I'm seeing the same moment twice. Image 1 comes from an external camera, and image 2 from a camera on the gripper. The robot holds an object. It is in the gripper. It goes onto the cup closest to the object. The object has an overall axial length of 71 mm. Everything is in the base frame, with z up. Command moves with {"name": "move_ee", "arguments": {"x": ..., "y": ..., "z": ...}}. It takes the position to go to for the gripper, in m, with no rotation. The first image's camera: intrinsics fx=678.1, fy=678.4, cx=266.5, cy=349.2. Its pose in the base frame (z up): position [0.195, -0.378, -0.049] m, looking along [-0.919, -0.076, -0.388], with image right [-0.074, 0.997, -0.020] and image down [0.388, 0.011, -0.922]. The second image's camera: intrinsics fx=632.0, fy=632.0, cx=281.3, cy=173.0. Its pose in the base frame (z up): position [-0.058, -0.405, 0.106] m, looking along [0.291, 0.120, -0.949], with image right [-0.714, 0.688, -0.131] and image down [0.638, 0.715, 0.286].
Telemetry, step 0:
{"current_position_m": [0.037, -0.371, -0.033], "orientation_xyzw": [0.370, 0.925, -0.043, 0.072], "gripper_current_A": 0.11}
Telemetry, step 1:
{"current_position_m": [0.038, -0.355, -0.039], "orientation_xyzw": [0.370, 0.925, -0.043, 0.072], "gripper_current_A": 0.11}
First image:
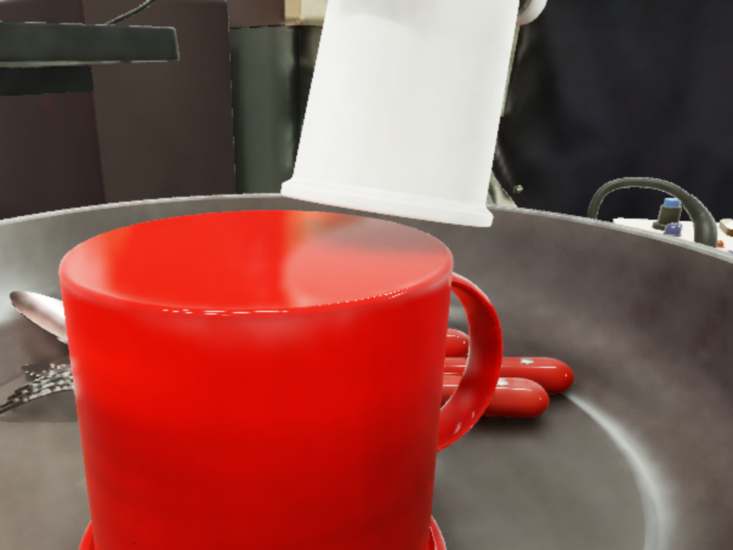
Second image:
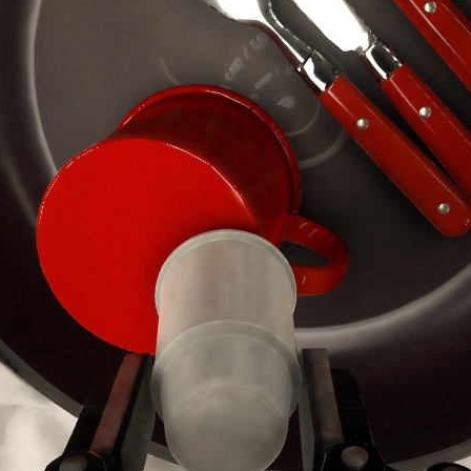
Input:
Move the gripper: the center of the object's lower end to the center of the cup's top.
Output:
{"name": "move_ee", "arguments": {"x": 0.051, "y": -0.383, "z": -0.044}}

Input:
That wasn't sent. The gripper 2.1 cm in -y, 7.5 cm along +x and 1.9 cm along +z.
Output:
{"name": "move_ee", "arguments": {"x": 0.113, "y": -0.376, "z": -0.020}}
